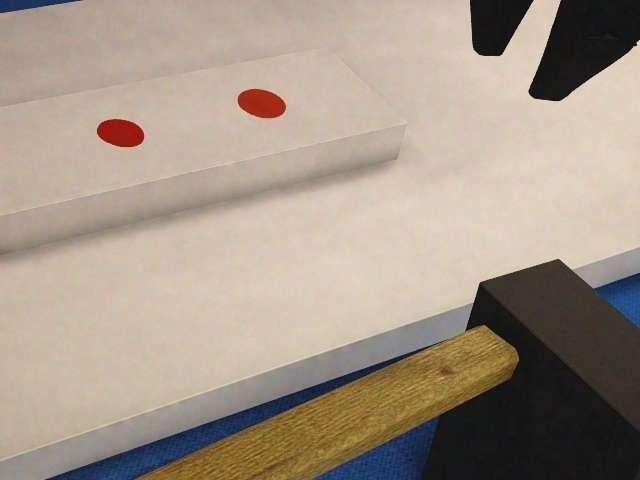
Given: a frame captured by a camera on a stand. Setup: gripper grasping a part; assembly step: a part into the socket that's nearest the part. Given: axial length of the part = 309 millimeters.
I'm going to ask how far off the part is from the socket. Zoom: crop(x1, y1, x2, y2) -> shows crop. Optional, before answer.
crop(280, 170, 590, 480)
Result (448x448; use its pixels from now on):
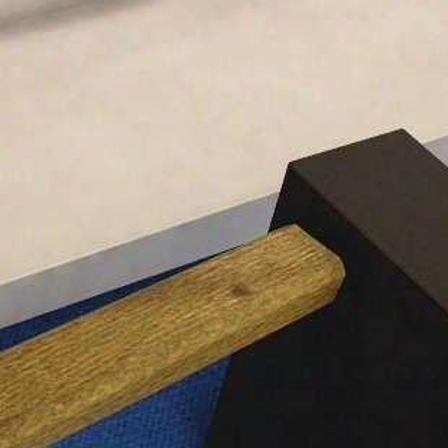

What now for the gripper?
Tilt the part's rear end 5° up in the image and 8° away from the camera, pivoting on its leading end. Shift the part 3 mm down in the image and 2 mm towards the camera. Then guide it straight in.

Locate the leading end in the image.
[311, 262]

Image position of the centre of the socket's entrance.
[337, 267]

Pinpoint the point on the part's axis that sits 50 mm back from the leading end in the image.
[135, 347]

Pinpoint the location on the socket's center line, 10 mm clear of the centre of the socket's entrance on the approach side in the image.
[299, 280]

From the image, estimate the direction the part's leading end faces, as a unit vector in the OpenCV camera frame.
[0.70, -0.26, 0.66]

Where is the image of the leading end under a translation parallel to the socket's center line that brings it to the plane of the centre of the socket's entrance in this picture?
[326, 257]

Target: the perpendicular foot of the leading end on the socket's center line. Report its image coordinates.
[322, 272]

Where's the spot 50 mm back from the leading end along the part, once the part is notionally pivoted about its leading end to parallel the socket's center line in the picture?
[105, 330]
